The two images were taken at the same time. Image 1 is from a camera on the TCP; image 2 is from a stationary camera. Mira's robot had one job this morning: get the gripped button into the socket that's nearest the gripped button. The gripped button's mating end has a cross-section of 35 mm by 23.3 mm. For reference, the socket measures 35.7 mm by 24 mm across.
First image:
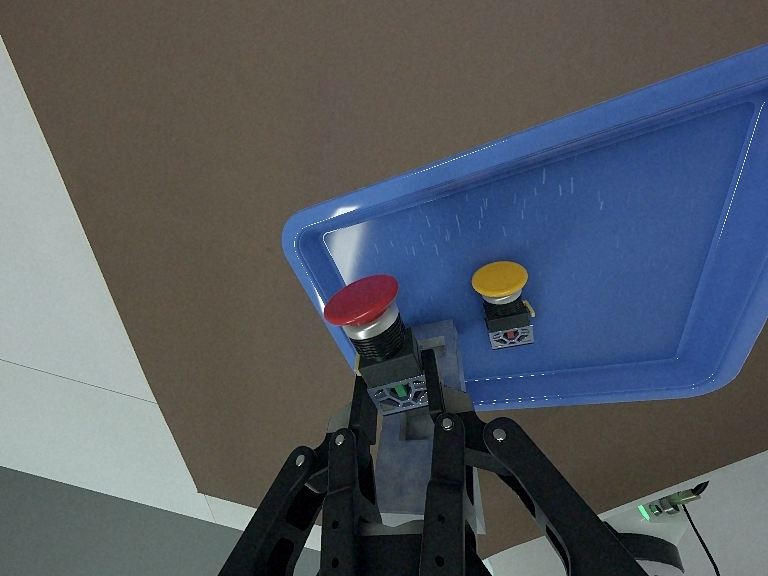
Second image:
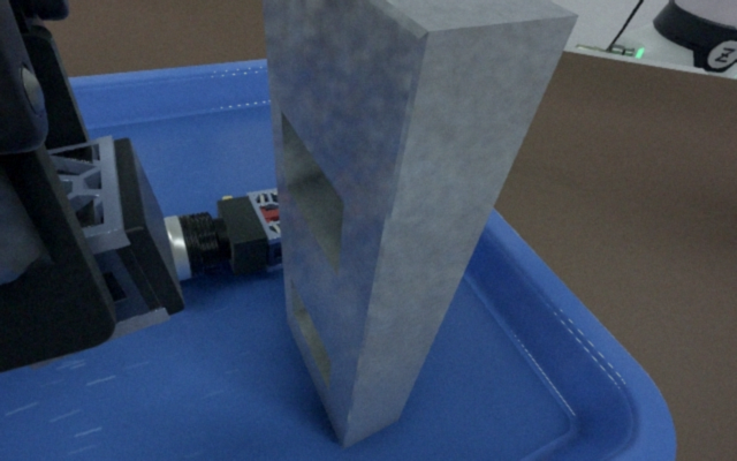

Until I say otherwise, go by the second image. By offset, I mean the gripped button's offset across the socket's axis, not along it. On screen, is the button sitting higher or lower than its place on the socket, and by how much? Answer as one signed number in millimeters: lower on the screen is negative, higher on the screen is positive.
+2.7 mm
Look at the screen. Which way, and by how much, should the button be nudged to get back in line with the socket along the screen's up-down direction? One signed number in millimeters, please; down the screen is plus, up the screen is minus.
+2.7 mm
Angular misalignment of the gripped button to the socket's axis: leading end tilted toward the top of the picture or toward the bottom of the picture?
Up
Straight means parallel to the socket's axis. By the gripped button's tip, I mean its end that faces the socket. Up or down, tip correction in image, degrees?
Down 2°
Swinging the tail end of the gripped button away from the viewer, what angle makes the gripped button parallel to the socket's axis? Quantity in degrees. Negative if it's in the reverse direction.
-2
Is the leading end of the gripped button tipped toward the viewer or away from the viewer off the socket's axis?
Toward
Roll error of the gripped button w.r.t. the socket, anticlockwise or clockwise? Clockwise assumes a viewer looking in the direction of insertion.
Anticlockwise
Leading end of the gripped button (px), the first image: (410, 395)
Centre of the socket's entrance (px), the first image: (424, 421)
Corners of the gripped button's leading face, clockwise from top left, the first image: (384, 387), (434, 375), (440, 404), (383, 417)
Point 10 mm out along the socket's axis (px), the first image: (419, 413)
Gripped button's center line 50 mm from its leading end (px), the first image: (379, 334)
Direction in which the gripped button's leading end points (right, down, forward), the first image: [0.37, 0.83, 0.42]
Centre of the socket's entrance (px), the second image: (309, 192)
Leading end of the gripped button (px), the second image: (156, 218)
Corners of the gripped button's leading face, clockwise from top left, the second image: (129, 135), (163, 213), (187, 311), (145, 226)
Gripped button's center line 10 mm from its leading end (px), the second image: (102, 233)
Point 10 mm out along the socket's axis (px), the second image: (268, 202)
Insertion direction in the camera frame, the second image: [0.88, -0.28, 0.39]
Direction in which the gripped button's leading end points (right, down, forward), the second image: [0.88, -0.32, 0.35]
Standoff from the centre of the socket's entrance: 3.31 cm
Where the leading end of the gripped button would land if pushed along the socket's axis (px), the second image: (307, 181)
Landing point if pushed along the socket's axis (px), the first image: (426, 425)
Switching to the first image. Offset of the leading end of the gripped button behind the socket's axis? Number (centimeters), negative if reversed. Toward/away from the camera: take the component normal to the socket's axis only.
-0.28
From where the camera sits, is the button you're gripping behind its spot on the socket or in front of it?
In front
